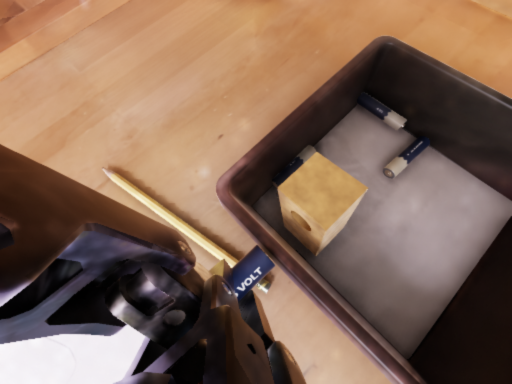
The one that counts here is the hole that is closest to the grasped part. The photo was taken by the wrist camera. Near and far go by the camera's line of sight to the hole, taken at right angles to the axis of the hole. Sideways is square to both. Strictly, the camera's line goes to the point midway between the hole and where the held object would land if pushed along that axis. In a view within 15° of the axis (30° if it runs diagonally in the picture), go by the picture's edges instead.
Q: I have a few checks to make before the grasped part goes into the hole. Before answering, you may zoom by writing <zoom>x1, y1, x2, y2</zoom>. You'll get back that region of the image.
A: <zoom>210, 180, 330, 300</zoom>
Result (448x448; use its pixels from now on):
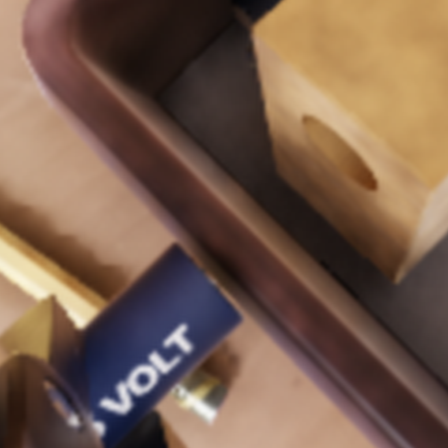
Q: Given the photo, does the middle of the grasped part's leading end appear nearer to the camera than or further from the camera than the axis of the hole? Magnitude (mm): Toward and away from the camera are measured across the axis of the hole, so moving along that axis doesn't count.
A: Unclear from this view: probably between 8.0 mm nearer and 2.0 mm further. I'd look again from closer, or from another side.
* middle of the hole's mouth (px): (338, 152)
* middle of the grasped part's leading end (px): (210, 278)
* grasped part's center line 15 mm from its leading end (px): (128, 356)
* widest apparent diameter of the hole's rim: 106 px
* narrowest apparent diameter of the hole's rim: 25 px
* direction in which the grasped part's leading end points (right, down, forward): [0.74, -0.66, 0.14]
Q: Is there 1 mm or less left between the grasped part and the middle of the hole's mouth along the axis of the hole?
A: no
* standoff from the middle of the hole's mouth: 25.7 mm
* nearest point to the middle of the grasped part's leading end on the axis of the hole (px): (209, 278)
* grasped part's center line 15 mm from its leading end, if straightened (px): (129, 358)
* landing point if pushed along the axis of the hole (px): (341, 151)
